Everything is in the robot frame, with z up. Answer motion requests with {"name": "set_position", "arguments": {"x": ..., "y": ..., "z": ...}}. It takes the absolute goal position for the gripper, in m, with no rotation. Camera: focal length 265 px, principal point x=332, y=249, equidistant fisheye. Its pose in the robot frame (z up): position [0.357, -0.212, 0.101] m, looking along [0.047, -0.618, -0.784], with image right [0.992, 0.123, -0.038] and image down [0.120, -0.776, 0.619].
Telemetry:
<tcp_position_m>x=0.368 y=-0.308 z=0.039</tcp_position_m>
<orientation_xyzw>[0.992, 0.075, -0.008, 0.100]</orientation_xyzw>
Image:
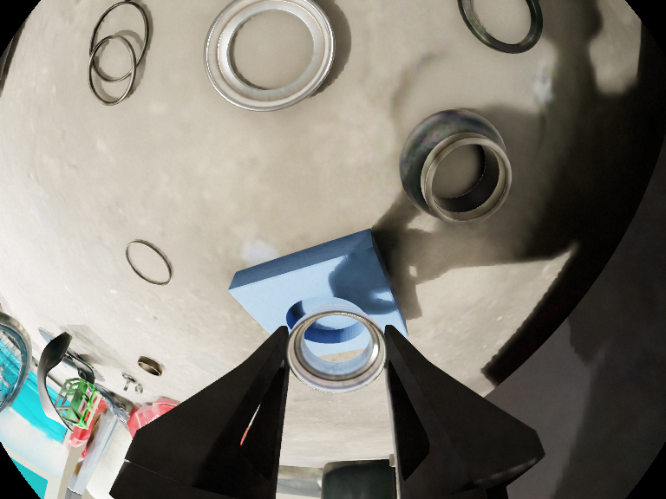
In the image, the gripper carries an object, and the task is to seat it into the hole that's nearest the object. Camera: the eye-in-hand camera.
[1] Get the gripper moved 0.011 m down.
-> {"name": "set_position", "arguments": {"x": 0.368, "y": -0.308, "z": 0.028}}
